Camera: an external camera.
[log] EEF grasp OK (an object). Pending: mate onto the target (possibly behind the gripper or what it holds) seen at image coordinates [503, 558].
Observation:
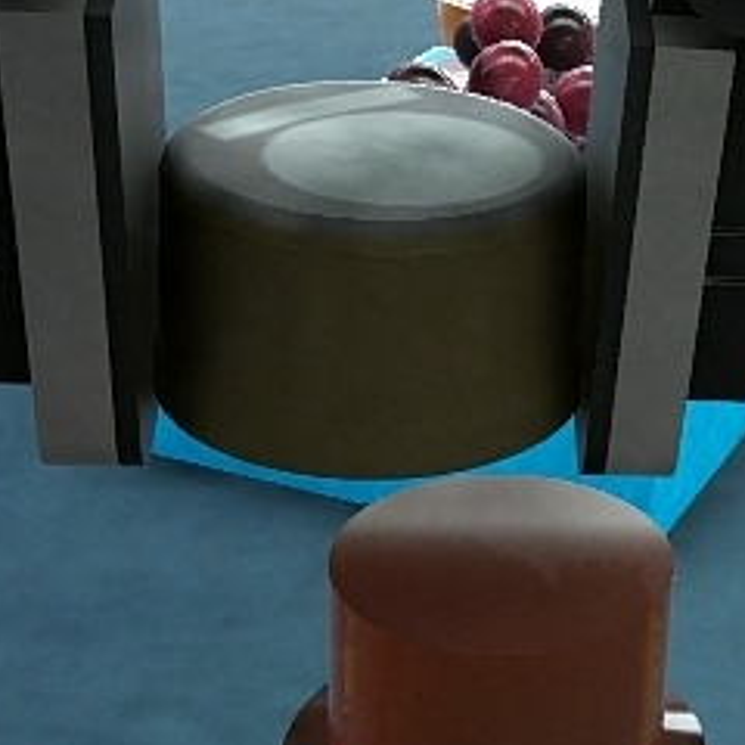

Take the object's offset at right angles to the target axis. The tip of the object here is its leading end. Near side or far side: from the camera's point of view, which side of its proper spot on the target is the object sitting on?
Far side

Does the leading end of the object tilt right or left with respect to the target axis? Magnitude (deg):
left, 1°

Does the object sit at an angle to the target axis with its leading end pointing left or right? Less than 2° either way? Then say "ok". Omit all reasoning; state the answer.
ok
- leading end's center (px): (372, 377)
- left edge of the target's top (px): (326, 559)
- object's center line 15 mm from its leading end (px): (376, 187)
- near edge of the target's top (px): (507, 656)
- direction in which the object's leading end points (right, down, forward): [-0.11, 0.90, 0.42]
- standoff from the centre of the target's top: 11.1 mm
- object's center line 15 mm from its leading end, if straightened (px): (372, 187)
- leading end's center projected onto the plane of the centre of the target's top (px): (372, 509)
